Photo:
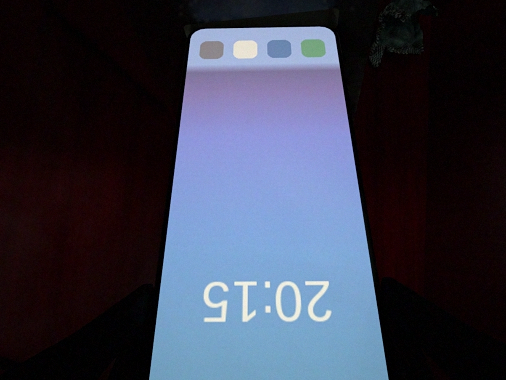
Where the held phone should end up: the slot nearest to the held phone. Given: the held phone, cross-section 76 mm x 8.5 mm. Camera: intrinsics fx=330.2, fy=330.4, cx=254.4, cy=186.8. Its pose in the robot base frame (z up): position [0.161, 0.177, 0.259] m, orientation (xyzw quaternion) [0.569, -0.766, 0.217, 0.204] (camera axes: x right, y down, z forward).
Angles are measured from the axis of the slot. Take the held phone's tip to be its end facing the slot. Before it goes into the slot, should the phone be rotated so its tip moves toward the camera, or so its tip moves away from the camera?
It should be rotated so its tip moves away from the camera.
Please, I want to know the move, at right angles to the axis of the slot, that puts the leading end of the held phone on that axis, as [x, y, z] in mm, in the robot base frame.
[1.5, 1.6, 1.2]
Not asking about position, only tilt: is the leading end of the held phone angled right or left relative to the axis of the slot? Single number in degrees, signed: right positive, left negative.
+1
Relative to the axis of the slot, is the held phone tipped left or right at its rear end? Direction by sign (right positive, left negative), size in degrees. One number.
-1
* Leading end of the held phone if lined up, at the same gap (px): [260, 27]
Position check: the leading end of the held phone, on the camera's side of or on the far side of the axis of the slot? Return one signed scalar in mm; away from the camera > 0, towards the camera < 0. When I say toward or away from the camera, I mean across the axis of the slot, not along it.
+2
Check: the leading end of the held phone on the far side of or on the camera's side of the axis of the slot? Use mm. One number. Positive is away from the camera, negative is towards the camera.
+2
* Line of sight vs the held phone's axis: 39 degrees
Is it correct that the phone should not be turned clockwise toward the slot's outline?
Yes
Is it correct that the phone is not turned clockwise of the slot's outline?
No
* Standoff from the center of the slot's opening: 1 mm
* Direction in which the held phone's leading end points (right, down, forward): [0.00, -0.90, 0.44]
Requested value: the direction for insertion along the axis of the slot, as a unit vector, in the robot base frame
[0.79, -0.51, -0.34]
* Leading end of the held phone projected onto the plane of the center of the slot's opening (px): [262, 30]
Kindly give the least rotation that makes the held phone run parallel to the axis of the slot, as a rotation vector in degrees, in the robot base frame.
[1, 4, -2]
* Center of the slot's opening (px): [260, 26]
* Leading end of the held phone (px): [262, 31]
